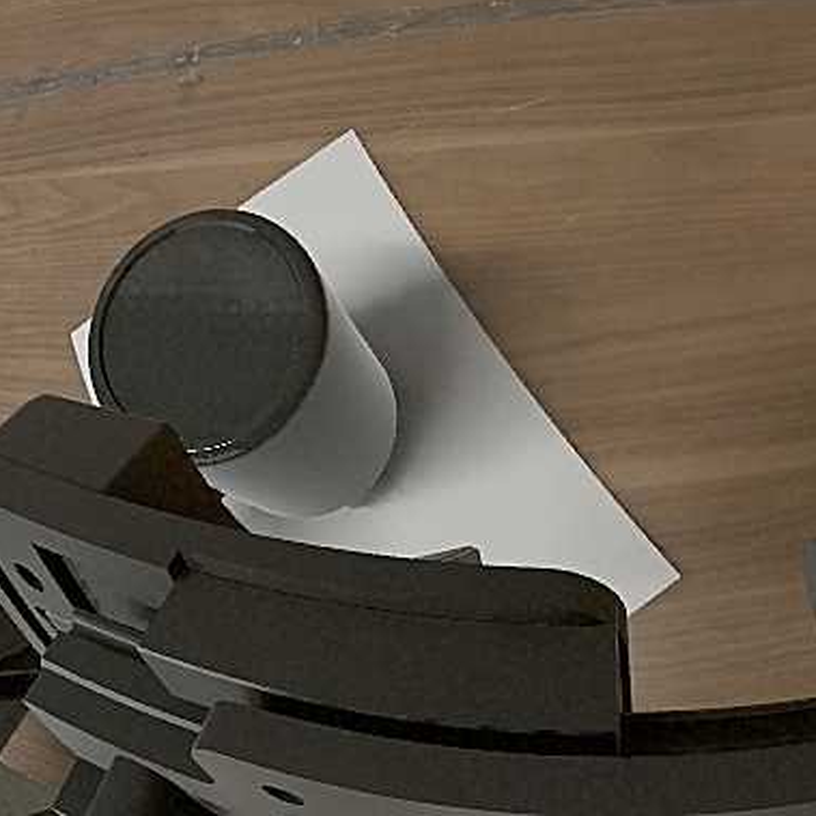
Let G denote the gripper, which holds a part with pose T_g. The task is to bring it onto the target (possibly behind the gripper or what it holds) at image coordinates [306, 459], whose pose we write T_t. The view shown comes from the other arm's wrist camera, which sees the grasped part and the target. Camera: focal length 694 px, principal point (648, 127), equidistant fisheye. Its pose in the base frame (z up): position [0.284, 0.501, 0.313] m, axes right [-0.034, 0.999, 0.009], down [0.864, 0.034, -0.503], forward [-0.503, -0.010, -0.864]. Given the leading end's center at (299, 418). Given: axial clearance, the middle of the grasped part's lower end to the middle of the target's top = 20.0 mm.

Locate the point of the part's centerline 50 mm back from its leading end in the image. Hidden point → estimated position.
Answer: (256, 381)

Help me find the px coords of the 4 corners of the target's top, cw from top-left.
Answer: (70, 334), (352, 128), (681, 576), (309, 801)

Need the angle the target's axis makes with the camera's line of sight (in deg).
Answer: 26.6°

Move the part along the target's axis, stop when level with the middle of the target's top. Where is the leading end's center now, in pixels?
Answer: (318, 424)

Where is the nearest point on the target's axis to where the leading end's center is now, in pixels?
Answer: (286, 455)

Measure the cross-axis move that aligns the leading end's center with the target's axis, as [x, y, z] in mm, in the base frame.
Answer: [18.1, -4.0, 0.0]

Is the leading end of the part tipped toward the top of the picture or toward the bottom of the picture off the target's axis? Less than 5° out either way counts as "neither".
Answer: Down

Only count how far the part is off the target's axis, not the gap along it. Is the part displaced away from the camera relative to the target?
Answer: No

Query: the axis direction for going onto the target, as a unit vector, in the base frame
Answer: [0.00, 0.00, -1.00]

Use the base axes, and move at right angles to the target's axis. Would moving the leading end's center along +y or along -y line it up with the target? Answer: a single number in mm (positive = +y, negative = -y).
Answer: -4.0

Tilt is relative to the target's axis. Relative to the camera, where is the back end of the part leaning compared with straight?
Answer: Toward the camera

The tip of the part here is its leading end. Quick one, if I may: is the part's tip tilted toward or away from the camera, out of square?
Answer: Away
